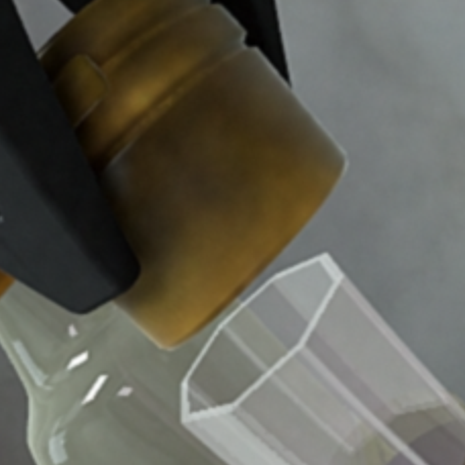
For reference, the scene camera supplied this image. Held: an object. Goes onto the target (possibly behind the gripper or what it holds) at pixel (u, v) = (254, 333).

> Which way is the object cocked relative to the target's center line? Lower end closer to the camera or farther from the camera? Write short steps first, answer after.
Lower end at [252, 250]
30 mm back along its center line: [96, 73]
If it were straight, that would be at [106, 59]
The difference has a component of 2.9 px farther from the camera
At about 1.04 px/mm, that's 2.9 / 1.04 = 2.8 mm
Its top leans asin(2.8 / 30) = 5° that way, so its lower end points closer to the camera
Answer: Closer
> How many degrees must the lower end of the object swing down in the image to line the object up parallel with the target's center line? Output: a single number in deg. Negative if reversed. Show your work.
Lower end at [252, 250]
30 mm back along its center line: [96, 73]
If it were straight, that would be at [106, 59]
The difference has a component of 15.5 px down in the image
At about 8.35 px/mm, that's 15.5 / 8.35 = 1.9 mm
Its top leans asin(1.9 / 30) = 4° that way, so its lower end points up in the image
Answer: 4
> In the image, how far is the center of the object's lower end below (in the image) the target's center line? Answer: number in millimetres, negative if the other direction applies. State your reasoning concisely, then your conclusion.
Lower end at [252, 250], target at [254, 333]
Gap along the axis ≈ 6.7 mm
Pushed straight on, it lands at [285, 288]
Its miss has a component of 52.6 px up in the image
Scale that way ≈ 7.83 px/mm
Offset = 52.6 / 7.83 = 6.7 mm
Answer: -6.7
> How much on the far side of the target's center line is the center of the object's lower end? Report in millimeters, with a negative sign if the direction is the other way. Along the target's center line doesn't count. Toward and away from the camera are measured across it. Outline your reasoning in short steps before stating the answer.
Lower end at [252, 250], target at [254, 333]
Gap along the axis ≈ 6.7 mm
Pushed straight on, it lands at [285, 288]
Its miss has a component of 10.6 px farther from the camera
Scale that way ≈ 2.45 px/mm
Offset = 10.6 / 2.45 = 4.3 mm
Answer: 4.3
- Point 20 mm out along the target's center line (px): [146, 208]
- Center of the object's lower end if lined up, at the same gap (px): [218, 294]
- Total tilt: 6°
